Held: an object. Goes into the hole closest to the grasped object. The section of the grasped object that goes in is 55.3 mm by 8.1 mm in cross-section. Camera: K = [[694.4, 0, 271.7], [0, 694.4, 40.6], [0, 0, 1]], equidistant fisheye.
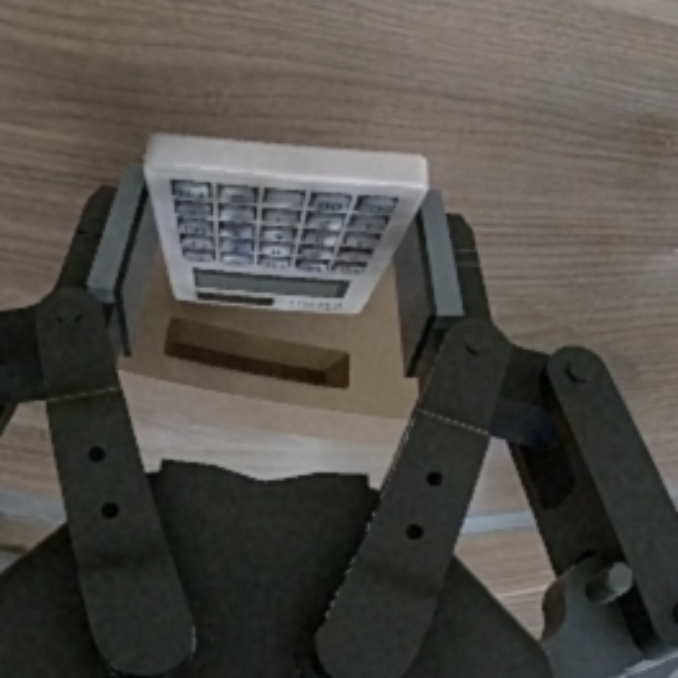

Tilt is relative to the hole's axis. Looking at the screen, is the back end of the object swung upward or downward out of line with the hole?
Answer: downward
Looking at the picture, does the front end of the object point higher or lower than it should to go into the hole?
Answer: higher
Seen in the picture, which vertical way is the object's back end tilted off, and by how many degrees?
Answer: Down, 7°
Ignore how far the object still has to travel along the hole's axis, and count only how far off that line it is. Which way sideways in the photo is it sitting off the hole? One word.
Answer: left
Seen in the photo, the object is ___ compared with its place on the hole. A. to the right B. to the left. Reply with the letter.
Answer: B
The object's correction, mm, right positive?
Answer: 4 mm
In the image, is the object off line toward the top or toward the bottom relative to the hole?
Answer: Toward the top
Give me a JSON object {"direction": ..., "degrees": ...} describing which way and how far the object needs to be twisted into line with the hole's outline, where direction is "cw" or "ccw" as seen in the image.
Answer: {"direction": "cw", "degrees": 2}
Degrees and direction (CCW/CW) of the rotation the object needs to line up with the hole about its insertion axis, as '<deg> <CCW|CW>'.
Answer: 2 CW
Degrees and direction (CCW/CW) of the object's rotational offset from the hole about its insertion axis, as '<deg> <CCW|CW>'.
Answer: 2 CCW
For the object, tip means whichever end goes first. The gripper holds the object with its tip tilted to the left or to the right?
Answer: The tip is tilted to the right.
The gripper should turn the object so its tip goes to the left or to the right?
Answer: So the tip goes to the left.
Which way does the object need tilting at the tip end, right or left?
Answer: Left
